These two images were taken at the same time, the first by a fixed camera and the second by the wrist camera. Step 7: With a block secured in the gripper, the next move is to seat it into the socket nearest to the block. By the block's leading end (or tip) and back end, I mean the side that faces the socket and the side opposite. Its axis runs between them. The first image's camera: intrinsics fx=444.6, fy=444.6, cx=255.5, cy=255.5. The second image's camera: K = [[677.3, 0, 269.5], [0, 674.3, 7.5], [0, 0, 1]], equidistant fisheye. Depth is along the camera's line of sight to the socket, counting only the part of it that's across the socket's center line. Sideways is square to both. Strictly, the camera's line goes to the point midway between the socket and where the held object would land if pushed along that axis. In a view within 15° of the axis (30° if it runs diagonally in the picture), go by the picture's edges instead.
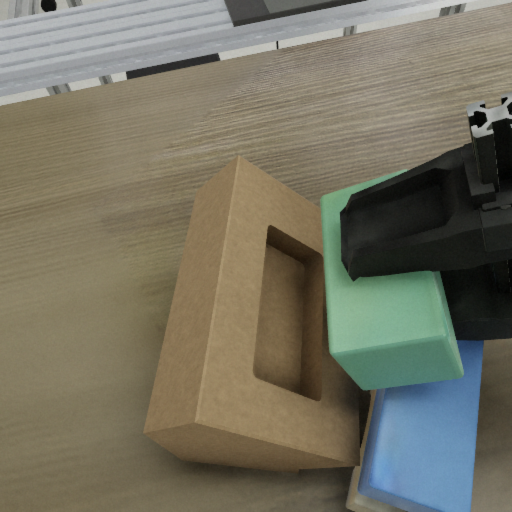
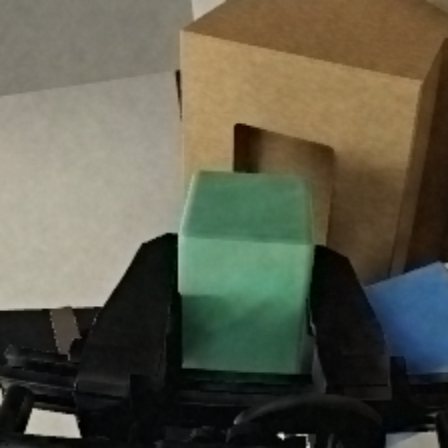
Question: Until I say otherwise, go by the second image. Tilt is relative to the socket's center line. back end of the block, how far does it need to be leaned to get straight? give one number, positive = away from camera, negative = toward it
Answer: +14°
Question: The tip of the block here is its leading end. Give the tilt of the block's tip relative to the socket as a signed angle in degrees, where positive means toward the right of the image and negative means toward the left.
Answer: -18°
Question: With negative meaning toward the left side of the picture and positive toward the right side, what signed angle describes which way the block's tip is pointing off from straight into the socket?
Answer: -18°
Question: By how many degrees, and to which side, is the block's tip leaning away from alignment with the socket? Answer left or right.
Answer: 18 degrees, left
